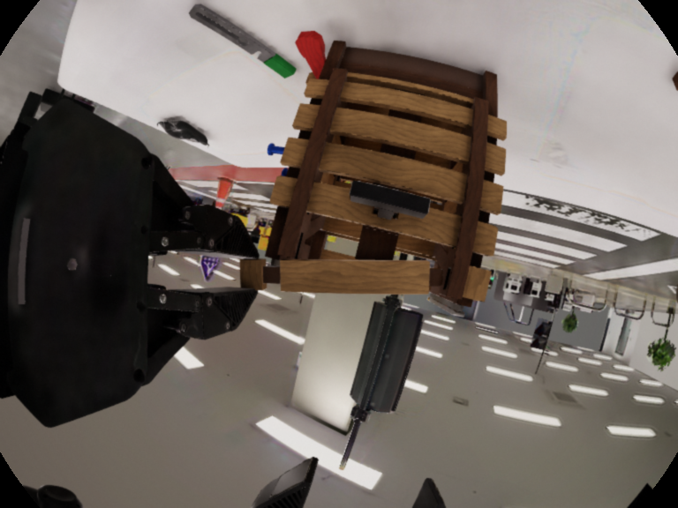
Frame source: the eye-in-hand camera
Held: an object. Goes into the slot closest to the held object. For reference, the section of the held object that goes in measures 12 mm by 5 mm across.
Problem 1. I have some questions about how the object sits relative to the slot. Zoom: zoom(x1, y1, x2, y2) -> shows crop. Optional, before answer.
zoom(360, 230, 460, 330)
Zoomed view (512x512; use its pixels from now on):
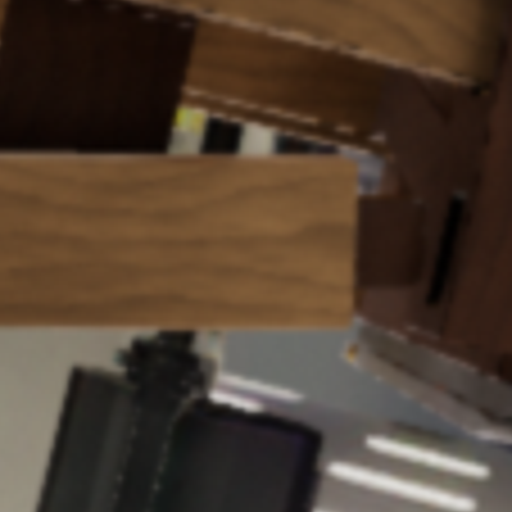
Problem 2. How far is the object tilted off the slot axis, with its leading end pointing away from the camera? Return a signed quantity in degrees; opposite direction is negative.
1
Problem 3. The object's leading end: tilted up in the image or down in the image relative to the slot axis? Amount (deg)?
13° up
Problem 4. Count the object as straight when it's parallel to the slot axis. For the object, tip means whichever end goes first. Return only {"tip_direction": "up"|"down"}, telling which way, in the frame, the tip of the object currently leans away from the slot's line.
{"tip_direction": "up"}
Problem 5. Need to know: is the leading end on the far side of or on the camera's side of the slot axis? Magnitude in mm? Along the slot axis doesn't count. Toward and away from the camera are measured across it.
Unclear from this view: somewhere between 3 mm to the camera's side and 7 mm to the far side. A closer look or another angle would help.
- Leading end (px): (422, 241)
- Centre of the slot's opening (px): (445, 249)
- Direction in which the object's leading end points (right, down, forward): [0.99, 0.01, -0.11]
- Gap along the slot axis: 4 mm
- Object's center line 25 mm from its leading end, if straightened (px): (245, 197)
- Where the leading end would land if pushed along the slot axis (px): (446, 247)
